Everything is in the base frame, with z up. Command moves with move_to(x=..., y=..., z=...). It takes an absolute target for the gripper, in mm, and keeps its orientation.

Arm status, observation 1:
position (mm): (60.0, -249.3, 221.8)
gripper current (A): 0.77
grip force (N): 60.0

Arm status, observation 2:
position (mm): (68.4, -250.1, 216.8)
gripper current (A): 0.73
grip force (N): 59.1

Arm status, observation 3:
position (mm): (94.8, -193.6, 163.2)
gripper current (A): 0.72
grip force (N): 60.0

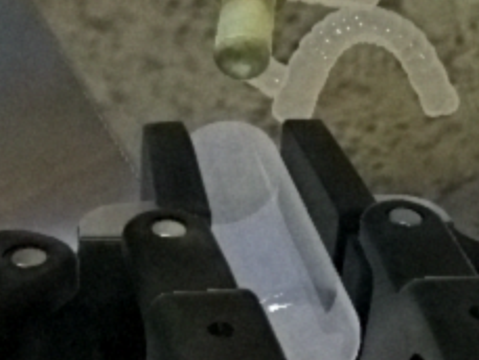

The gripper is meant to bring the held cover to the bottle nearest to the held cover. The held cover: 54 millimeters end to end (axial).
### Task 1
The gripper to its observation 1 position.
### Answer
move_to(x=60.0, y=-249.3, z=221.8)
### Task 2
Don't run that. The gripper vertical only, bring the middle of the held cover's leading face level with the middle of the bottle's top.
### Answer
move_to(x=94.8, y=-193.6, z=128.8)
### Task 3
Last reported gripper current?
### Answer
0.72 A
